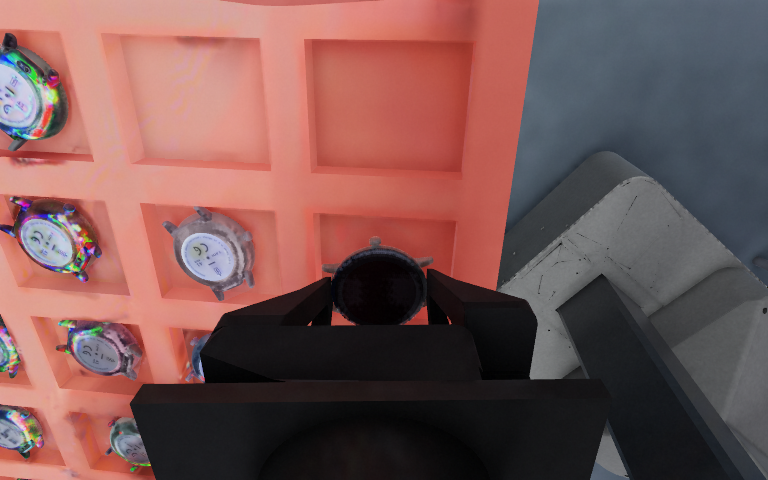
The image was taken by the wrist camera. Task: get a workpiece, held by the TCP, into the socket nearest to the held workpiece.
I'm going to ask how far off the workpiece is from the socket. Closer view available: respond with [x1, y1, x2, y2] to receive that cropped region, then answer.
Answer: [250, 100, 540, 390]
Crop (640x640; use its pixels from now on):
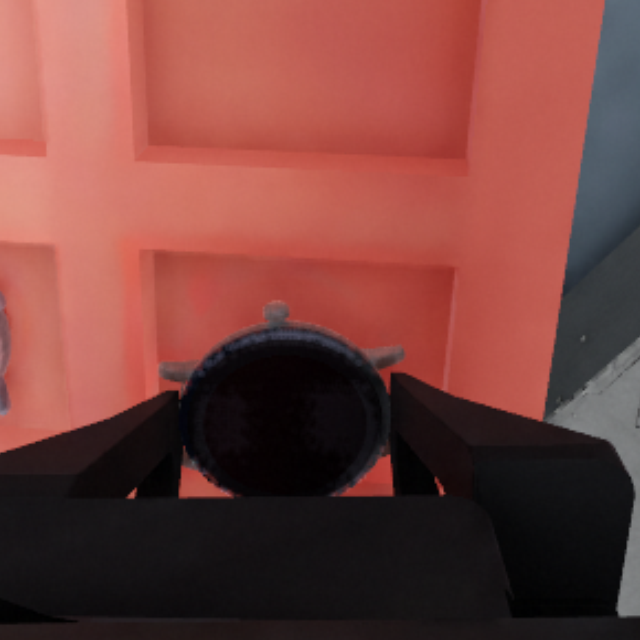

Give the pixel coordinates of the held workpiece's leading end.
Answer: [284, 398]

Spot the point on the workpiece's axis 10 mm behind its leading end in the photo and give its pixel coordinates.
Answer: [285, 424]

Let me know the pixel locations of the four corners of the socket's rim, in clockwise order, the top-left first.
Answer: [135, 246], [460, 265], [439, 487], [148, 464]

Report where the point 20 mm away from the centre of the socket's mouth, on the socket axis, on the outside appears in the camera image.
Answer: [282, 420]

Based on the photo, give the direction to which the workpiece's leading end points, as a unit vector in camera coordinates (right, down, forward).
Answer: [-0.02, -0.43, 0.90]

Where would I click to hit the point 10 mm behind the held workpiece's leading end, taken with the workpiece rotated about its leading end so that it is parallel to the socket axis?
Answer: [278, 424]

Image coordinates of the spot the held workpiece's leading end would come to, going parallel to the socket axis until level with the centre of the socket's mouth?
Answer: [291, 371]

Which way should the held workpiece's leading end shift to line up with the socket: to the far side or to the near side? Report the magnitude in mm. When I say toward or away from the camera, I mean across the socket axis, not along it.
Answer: 0.1 mm to the far side

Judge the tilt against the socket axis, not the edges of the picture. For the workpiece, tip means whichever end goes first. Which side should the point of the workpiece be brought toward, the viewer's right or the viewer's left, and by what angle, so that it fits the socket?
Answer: The viewer's right, 7°

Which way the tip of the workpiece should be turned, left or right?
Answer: It should be turned to the right.
